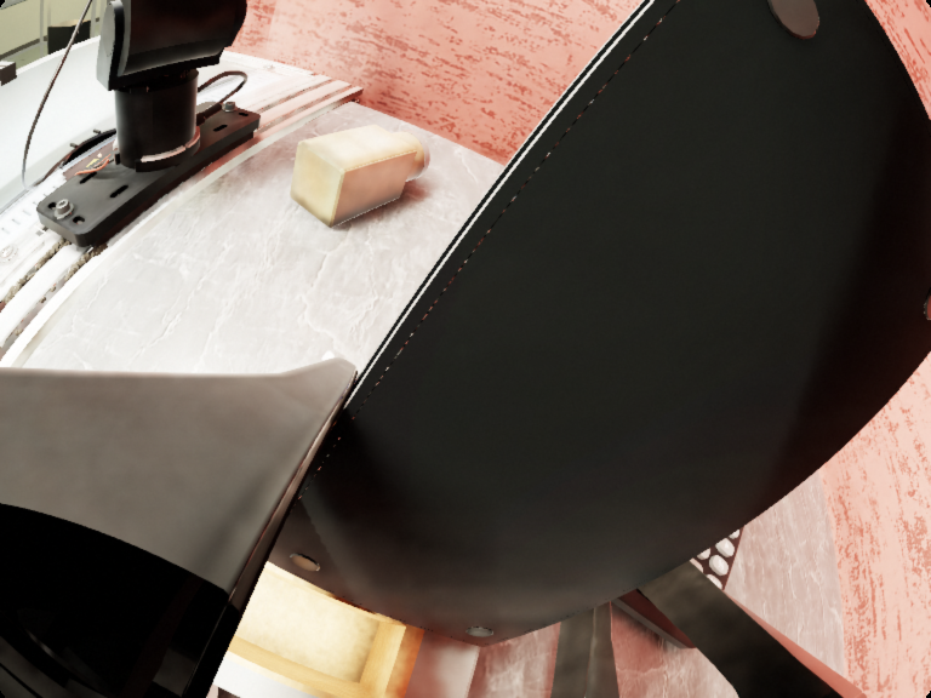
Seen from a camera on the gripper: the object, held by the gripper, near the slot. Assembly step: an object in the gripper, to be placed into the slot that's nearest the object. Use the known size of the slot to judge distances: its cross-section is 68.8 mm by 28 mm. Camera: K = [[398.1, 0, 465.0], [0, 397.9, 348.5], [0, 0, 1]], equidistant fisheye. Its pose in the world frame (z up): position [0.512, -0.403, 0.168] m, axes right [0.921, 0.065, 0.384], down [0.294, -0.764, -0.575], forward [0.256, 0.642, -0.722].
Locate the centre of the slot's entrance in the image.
(277, 624)
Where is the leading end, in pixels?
(387, 572)
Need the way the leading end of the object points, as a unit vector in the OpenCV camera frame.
[-0.57, 0.68, 0.47]
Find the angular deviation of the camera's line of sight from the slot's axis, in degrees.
4°
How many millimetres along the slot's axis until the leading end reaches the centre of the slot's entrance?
Hard to tell from nearly end-on: about 0 to 12 mm. A look from the side would help.
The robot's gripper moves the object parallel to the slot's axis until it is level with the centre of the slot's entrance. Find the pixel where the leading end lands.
(380, 574)
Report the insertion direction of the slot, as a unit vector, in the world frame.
[0.00, 0.00, -1.00]
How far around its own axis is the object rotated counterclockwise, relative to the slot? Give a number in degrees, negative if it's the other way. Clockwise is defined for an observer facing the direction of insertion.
-1
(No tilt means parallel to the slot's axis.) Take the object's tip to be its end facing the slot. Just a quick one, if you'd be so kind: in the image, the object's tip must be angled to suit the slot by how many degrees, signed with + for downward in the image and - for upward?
-14°
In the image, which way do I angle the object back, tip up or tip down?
Tip up
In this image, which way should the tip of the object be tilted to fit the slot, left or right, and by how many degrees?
Right, 13 degrees
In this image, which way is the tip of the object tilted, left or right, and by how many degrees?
Left, 13 degrees
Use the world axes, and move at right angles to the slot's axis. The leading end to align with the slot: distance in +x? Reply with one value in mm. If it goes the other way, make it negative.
-26.8
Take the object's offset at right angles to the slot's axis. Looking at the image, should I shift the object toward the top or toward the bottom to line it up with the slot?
Shift it toward the bottom of the image.
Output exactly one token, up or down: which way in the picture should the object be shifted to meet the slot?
down
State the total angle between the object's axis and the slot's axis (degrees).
19°
